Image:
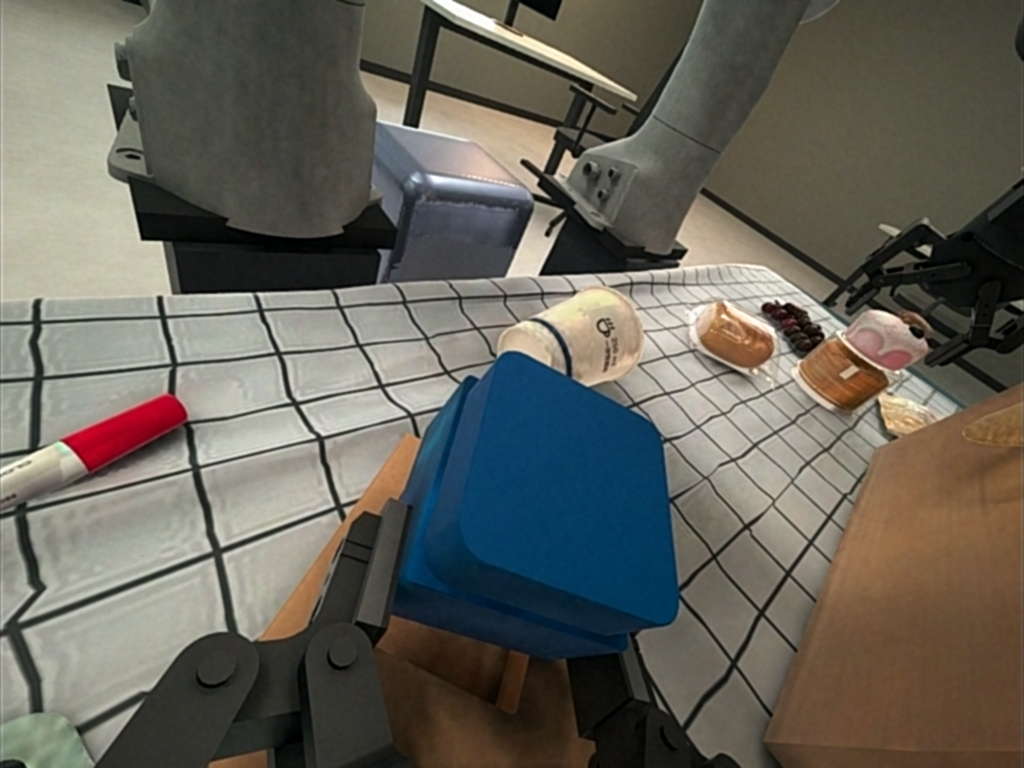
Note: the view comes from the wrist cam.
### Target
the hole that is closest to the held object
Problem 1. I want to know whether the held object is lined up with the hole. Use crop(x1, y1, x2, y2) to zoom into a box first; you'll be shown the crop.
crop(190, 318, 640, 768)
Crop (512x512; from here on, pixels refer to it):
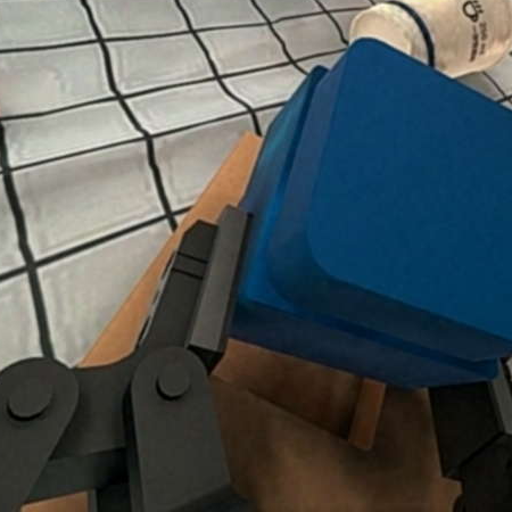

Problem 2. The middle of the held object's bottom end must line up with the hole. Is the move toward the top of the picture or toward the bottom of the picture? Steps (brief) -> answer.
Leading end at (334, 245), hole at (307, 286)
Gap along the axis ≈ 15.7 mm
Pushed straight in, it lands at (319, 267)
Its miss has a component of 21.0 px toward the top of the picture
Scale that way ≈ 3.09 px/mm
Offset = 21.0 / 3.09 = 6.8 mm
So: Down

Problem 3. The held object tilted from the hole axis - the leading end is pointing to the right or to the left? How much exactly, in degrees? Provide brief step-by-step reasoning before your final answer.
Leading end at (334, 245)
50 mm back along its center line: (429, 186)
If it were straight, that would be at (402, 150)
The difference has a component of 27.4 px to the right
At about 3.92 px/mm, that's 27.4 / 3.92 = 7.0 mm
Its upper end leans asin(7.0 / 50) = 8° that way, so its leading end points to the left
So: 8° left

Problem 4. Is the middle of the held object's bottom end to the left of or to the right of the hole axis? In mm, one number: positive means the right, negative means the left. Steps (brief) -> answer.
Leading end at (334, 245), hole at (307, 286)
Gap along the axis ≈ 15.7 mm
Pushed straight in, it lands at (319, 267)
Its miss has a component of 10.1 px to the right
Scale that way ≈ 3.02 px/mm
Offset = 10.1 / 3.02 = 3.3 mm
So: 3.3

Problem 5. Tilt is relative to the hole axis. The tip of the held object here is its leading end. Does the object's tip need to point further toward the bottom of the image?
Yes

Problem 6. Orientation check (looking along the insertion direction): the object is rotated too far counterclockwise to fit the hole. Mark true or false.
True

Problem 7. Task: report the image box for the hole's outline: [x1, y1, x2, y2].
[151, 165, 417, 453]

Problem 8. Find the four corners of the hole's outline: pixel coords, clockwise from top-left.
(261, 165), (417, 245), (370, 453), (151, 343)

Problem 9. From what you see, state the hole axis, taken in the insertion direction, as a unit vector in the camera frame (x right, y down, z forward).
[-0.37, 0.68, 0.63]

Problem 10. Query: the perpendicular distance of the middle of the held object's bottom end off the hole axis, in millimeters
7.6
